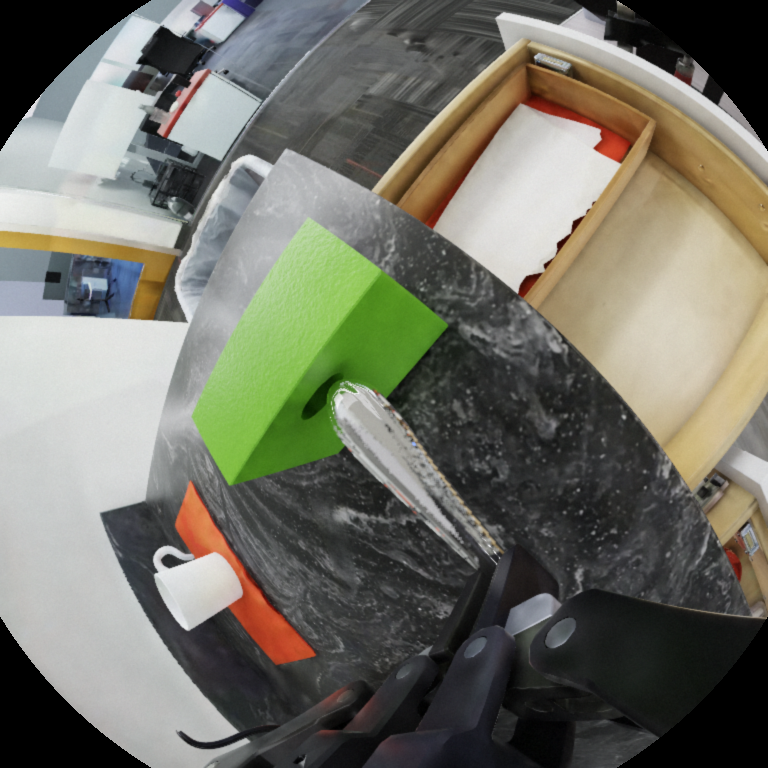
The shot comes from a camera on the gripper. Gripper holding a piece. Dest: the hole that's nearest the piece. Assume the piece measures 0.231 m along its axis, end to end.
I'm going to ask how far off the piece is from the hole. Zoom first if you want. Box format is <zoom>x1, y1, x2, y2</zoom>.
<zoom>190, 210, 510, 530</zoom>
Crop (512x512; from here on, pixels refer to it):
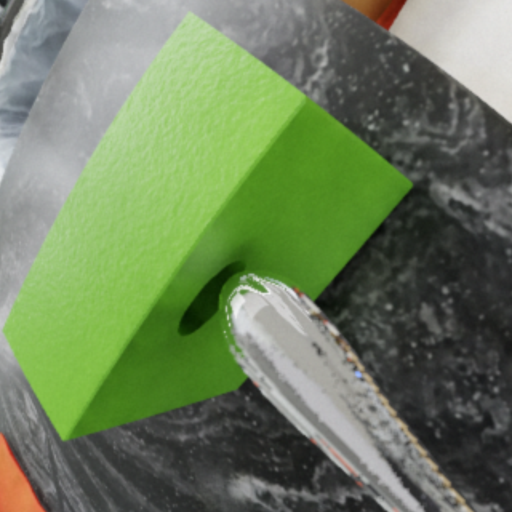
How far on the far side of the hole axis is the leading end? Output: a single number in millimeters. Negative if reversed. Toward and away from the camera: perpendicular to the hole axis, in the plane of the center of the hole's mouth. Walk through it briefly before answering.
Leading end at (229, 281), hole at (211, 299)
Gap along the axis ≈ 2.8 mm
Pushed straight in, it lands at (221, 272)
Its miss has a component of 13.4 px to the near side
Scale that way ≈ 1.88 px/mm
Offset = 13.4 / 1.88 = 7.1 mm
Answer: -7.1
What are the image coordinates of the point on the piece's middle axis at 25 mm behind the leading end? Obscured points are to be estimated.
(304, 365)
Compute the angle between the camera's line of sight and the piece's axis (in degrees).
64
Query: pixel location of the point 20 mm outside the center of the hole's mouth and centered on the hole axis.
(265, 363)
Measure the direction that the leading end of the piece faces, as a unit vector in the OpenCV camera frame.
[-0.66, -0.68, 0.34]
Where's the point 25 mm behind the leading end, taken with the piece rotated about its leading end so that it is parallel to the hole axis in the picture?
(305, 365)
